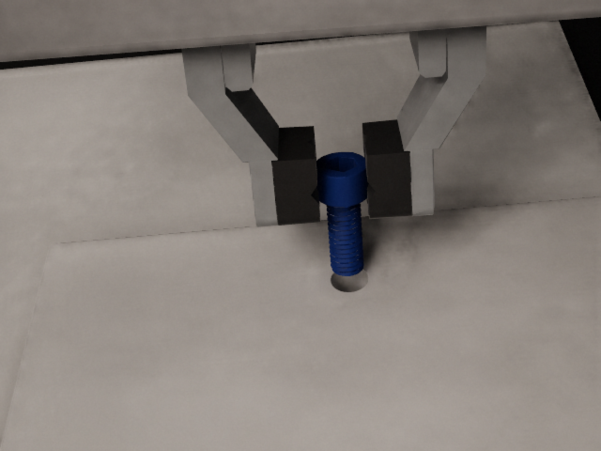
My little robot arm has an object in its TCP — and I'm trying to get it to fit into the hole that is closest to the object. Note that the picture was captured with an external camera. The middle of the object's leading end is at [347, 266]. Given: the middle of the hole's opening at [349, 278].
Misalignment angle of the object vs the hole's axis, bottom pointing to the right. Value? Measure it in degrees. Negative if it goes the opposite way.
-1

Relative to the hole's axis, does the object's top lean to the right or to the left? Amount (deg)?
Right, 1°

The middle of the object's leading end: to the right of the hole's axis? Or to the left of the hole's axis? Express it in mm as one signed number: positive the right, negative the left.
-0.3

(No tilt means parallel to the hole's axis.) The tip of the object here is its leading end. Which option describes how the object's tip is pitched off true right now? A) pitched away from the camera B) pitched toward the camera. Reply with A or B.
B

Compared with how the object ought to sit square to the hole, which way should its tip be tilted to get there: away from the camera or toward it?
Away from the camera

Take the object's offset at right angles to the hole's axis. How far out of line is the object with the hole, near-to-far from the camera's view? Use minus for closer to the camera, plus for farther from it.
+2.5 mm

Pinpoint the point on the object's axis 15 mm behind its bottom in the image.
[344, 212]

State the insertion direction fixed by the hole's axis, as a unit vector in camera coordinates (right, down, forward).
[0.10, 0.76, 0.64]

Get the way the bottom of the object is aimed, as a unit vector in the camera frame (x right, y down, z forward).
[0.07, 0.85, 0.51]

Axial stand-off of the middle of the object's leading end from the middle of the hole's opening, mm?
1.5 mm

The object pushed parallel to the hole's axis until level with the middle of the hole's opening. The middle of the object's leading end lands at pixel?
[347, 271]

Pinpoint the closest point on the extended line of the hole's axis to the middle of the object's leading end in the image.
[349, 274]

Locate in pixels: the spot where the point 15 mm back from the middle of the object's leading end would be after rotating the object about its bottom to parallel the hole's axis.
[343, 218]
